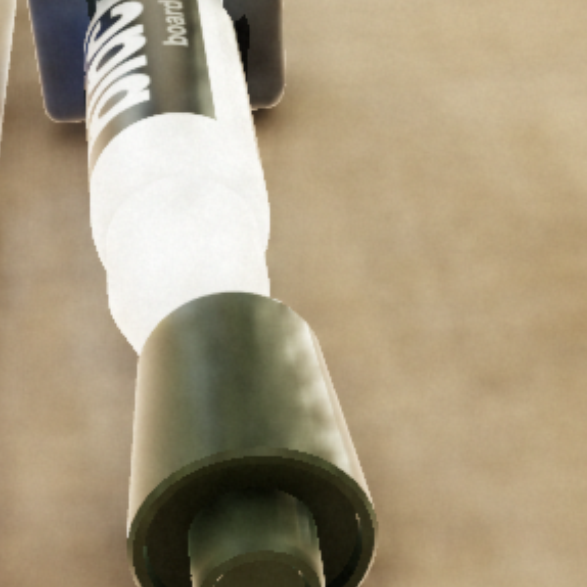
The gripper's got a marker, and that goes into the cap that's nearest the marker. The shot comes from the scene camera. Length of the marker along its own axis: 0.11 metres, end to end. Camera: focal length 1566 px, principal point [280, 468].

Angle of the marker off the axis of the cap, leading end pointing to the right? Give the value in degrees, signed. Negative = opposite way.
0.3
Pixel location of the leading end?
[196, 356]
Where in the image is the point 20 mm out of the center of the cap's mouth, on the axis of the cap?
[213, 244]
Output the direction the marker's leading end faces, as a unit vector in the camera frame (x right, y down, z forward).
[0.11, 0.62, -0.78]
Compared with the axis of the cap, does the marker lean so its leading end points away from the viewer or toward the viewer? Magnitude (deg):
0.4° toward
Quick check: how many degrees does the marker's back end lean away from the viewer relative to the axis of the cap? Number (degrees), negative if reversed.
0.4
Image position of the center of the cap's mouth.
[229, 368]
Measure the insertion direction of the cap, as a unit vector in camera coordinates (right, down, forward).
[0.10, 0.62, -0.77]
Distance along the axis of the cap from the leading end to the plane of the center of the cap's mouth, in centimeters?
0.24 cm
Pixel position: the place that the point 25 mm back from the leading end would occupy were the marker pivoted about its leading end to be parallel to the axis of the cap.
[181, 209]
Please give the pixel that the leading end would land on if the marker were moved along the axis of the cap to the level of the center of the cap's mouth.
[198, 373]
